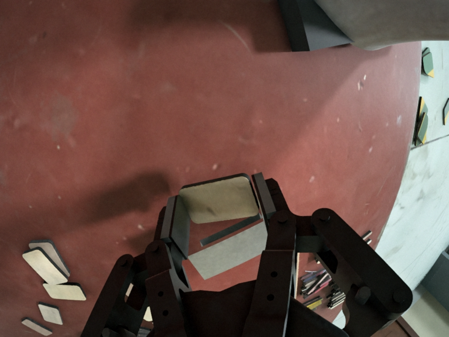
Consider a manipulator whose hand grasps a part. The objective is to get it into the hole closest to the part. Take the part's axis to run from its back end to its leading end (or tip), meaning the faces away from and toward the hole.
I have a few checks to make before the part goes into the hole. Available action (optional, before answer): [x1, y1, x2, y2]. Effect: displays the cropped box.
[160, 150, 310, 300]
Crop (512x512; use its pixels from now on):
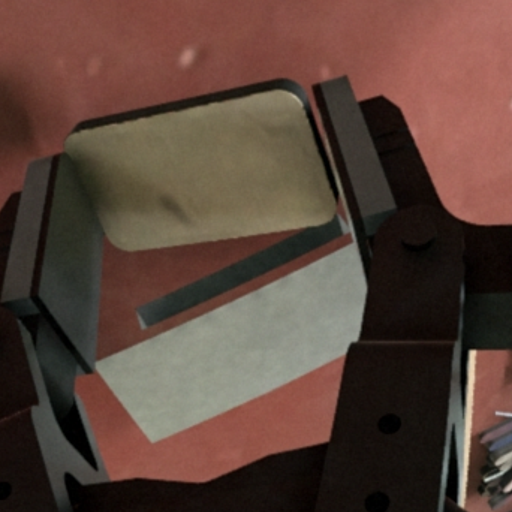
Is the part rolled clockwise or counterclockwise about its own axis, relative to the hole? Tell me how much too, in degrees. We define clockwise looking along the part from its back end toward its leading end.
29.4 degrees clockwise
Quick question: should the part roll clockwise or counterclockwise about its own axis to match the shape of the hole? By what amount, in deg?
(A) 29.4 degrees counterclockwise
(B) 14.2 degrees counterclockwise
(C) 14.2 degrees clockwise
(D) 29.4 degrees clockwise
A
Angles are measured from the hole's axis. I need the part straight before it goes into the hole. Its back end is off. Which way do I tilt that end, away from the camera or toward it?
Toward the camera.
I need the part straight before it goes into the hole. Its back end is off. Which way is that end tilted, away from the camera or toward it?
Away from the camera.
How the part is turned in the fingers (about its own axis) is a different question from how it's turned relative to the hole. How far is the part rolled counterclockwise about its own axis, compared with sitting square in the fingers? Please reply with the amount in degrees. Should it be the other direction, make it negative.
-14.7
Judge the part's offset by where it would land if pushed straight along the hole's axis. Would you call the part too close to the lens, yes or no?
Yes
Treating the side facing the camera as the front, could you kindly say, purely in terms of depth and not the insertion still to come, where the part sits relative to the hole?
In front of it
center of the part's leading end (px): (224, 232)
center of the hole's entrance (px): (242, 271)
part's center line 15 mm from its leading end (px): (197, 169)
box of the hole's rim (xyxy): [134, 213, 351, 330]
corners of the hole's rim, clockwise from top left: (134, 308), (337, 213), (351, 231), (141, 330)
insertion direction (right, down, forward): [0.30, 0.82, 0.49]
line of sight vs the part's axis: 57.7 degrees
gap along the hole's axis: 19 mm
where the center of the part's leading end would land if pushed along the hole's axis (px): (251, 293)
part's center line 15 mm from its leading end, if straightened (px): (199, 175)
